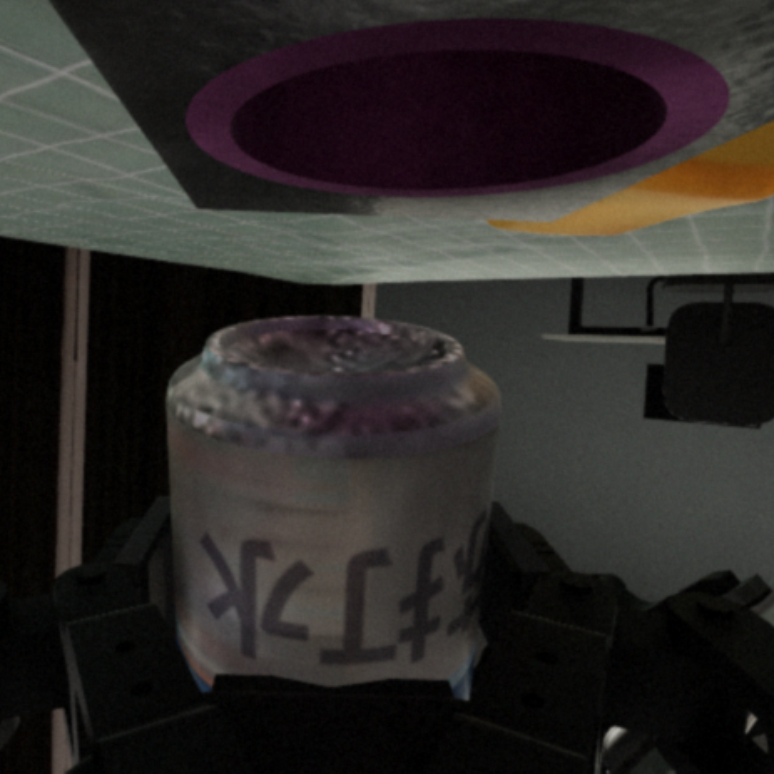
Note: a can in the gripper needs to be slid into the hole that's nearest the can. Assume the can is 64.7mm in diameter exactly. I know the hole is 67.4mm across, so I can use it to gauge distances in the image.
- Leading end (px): [333, 339]
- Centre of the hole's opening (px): [432, 141]
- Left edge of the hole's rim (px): [235, 142]
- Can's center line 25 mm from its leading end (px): [329, 458]
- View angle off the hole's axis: 73 degrees
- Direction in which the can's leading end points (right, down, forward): [0.01, -0.96, -0.28]
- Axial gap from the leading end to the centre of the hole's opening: 0.0336 m
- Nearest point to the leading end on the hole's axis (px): [422, 342]
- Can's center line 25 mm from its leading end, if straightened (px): [327, 467]
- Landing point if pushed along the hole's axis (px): [340, 164]
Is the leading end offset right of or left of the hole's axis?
Left
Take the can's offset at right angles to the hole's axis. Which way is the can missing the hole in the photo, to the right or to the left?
It's missing it to the left.
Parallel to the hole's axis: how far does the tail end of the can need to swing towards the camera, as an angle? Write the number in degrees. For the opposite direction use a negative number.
14
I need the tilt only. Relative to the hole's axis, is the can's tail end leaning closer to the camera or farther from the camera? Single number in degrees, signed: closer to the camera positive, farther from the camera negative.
-14
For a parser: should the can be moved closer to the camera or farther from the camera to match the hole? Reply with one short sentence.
It should be moved closer to the camera.
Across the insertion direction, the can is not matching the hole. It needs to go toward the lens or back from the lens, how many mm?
Toward the lens, 13.5 mm.
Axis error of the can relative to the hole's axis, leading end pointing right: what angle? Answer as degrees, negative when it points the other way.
0
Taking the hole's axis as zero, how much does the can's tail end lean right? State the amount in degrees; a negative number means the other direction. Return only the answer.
0
